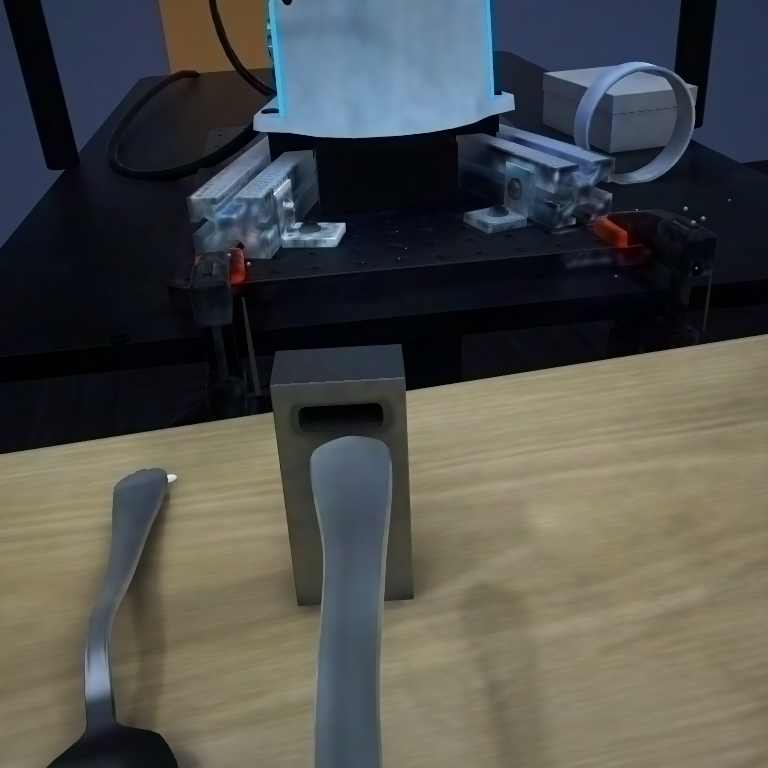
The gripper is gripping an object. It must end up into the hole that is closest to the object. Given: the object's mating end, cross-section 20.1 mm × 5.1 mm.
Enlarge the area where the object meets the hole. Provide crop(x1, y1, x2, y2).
crop(160, 350, 510, 700)
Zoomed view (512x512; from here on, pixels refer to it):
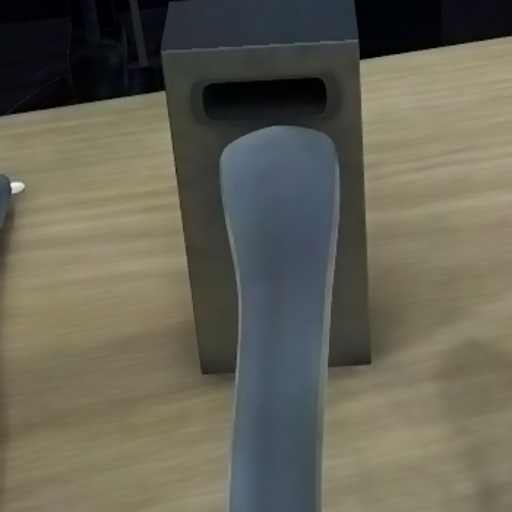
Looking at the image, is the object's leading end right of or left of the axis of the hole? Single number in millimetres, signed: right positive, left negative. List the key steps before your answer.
Leading end at x=278, y=132, hole at x=264, y=100
Gap along the axis ≈ 18.4 mm
Pushed straight in, it lands at x=278, y=80
Its miss has a component of 13.5 px right
Scale that way ≈ 5.24 px/mm
Offset = 13.5 / 5.24 = 2.6 mm
Answer: 2.6
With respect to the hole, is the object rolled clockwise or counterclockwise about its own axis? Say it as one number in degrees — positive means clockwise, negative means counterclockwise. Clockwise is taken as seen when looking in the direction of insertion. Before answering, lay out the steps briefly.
Across its leading end, its midline runs from x=250, y=135 to x=306, y=129
Matched to the hole, that would run from x=250, y=134 to x=306, y=130
So it's rolled about 2° counterclockwise
Answer: -2
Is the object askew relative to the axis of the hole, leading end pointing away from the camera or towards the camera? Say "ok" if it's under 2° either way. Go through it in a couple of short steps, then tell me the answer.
If it were straight, the object would be seen about 32° from end-on
It's seen about 32° from end-on
Its back end leans 32 - 32 = 0°
Answer: ok
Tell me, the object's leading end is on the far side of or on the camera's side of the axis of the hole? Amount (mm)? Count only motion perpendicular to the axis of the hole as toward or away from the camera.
4.3 mm to the camera's side
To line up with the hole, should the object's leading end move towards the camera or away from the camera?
away
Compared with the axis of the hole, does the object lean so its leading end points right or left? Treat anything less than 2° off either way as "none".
none
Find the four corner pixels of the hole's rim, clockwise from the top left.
x=200, y=83, x=325, y=76, x=327, y=116, x=205, y=123
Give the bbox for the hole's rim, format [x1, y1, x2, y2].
[200, 76, 327, 123]
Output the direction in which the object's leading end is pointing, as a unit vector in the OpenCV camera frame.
[-0.04, -0.47, 0.88]
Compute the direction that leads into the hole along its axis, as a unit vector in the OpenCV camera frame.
[-0.03, -0.47, 0.88]
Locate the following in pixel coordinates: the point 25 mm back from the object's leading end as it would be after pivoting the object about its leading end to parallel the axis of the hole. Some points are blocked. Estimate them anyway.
x=278, y=216
